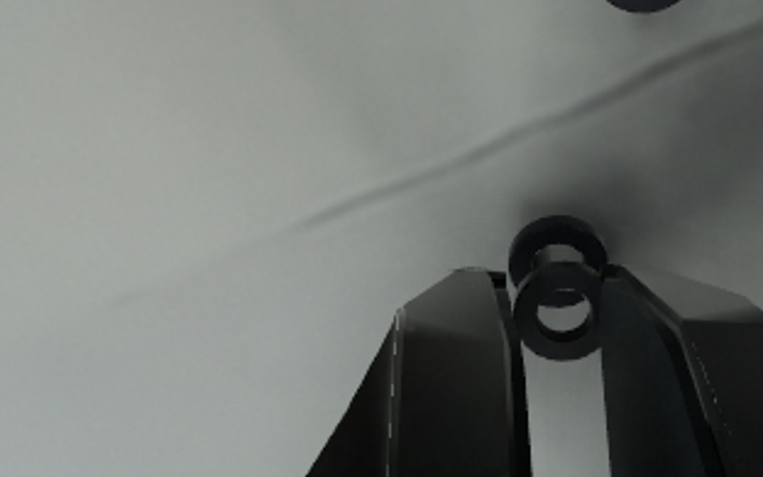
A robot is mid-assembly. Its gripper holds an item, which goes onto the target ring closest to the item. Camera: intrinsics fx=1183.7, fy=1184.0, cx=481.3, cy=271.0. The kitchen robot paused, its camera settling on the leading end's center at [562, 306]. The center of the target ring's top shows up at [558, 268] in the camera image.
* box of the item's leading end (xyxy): [512, 259, 613, 352]
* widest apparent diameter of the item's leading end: 102 px
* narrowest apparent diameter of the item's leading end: 93 px
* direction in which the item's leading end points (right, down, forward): [-0.01, -0.37, 0.93]
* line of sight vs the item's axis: 24°
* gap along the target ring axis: 4 mm
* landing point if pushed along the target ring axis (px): [560, 286]
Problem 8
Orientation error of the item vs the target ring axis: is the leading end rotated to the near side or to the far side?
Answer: far side
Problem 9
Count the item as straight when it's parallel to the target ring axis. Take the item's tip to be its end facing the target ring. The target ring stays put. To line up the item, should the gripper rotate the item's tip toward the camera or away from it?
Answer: Rotate the tip 11° toward the camera.
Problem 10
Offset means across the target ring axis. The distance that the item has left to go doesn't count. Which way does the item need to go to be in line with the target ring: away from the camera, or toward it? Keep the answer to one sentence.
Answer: It needs to go toward the camera.
